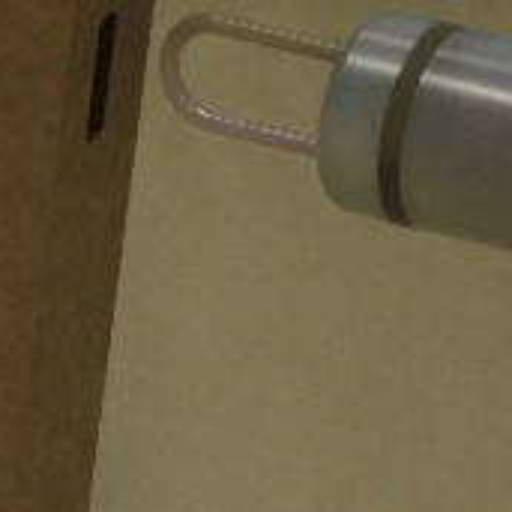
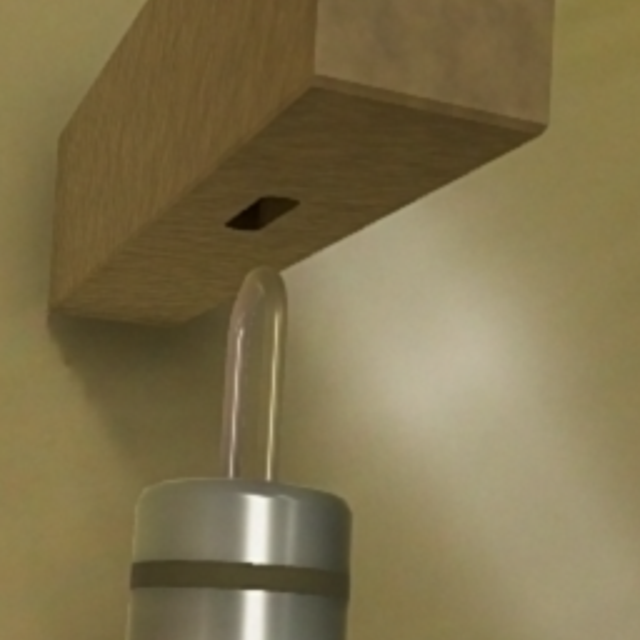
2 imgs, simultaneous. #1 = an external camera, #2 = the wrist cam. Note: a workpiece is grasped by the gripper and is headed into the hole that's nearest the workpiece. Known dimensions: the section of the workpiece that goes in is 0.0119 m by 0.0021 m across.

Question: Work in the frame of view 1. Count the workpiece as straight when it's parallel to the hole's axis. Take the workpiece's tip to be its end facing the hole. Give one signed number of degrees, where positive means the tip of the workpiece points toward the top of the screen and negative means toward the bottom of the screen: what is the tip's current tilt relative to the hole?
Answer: -4
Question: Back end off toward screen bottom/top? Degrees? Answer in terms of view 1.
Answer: Toward screen top, 4°
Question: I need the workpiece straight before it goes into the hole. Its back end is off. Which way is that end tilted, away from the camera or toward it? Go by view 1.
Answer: Toward the camera.
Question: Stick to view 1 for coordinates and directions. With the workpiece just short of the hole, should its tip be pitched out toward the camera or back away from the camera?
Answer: Out toward the camera
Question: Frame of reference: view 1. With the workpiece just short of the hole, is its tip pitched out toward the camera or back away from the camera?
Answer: Back away from the camera
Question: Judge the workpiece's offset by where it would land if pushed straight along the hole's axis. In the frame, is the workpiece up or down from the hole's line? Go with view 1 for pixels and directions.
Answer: It's up from the line in the frame.
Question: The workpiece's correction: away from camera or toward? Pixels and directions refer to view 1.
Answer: Away from the camera.
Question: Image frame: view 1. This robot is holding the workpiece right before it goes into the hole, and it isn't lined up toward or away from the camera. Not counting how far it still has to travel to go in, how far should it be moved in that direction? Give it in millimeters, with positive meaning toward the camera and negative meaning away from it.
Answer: -3.0 mm
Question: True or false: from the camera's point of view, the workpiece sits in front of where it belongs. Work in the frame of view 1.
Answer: True
